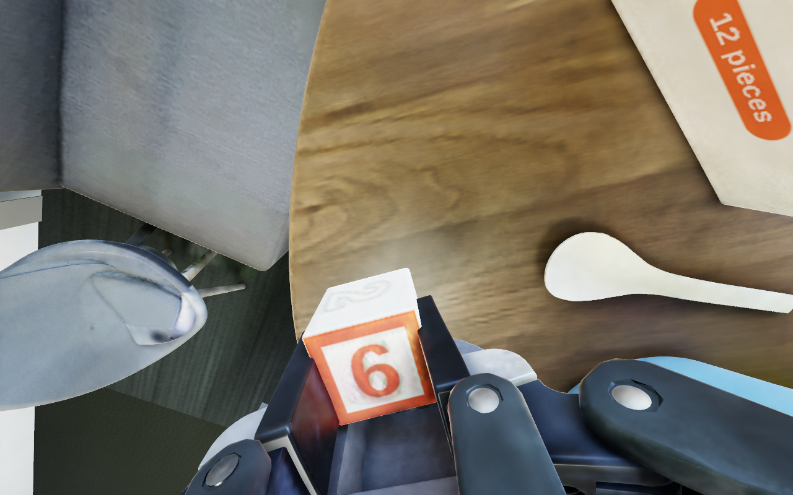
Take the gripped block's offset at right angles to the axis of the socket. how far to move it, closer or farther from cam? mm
closer, 11.6 mm
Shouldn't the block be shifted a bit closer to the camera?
Yes
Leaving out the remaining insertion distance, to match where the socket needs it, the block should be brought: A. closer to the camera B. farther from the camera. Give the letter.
A
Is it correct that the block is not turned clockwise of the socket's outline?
Yes
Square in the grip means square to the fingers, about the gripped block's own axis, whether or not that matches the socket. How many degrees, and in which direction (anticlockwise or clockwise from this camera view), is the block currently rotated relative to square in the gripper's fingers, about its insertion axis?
2.7°, clockwise
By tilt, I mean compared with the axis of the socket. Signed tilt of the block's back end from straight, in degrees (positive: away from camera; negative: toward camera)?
+4.0°
